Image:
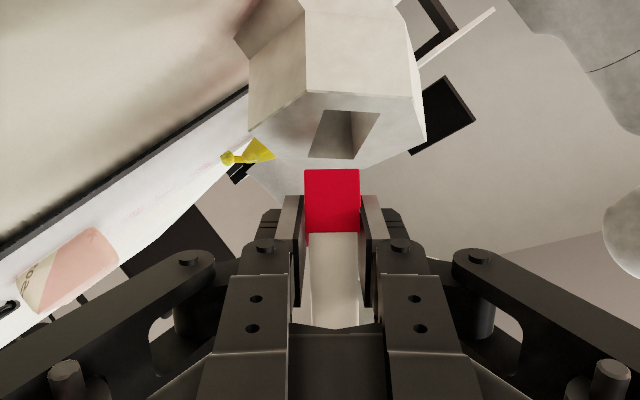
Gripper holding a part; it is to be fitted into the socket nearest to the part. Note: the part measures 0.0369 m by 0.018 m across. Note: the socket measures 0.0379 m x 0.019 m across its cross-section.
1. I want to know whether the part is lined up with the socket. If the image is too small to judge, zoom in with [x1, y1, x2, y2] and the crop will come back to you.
[150, 70, 480, 400]
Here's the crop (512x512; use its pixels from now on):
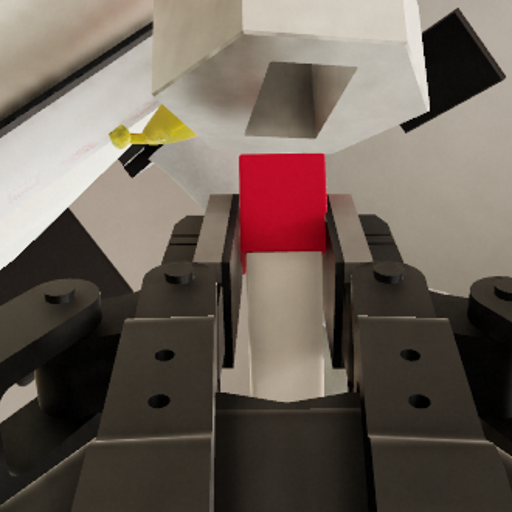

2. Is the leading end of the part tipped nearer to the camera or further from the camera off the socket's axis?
Nearer

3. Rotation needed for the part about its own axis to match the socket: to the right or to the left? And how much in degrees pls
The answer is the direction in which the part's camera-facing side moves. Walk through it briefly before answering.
Across its leading end, its midline runs from (239, 176) to (316, 175)
Matched to the socket, that would run from (239, 174) to (315, 176)
So it's rolled about 8° to the left
So: Right, 8 degrees

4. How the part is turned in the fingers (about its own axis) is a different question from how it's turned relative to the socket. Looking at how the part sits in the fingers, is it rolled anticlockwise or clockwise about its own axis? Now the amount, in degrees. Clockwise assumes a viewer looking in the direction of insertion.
Clockwise, 3 degrees

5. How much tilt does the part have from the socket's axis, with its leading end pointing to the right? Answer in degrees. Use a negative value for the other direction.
1

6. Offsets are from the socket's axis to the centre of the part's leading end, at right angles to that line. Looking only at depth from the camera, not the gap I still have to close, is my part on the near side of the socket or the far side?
It's on the far side.

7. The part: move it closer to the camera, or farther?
Closer
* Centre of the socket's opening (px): (295, 104)
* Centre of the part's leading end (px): (277, 175)
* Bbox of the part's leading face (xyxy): [238, 152, 325, 194]
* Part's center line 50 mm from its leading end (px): (283, 398)
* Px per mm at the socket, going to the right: 4.3
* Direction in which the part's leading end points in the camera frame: [-0.02, -0.97, 0.22]
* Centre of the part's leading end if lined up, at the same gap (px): (298, 168)
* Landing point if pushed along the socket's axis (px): (275, 112)
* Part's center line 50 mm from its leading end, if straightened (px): (285, 398)
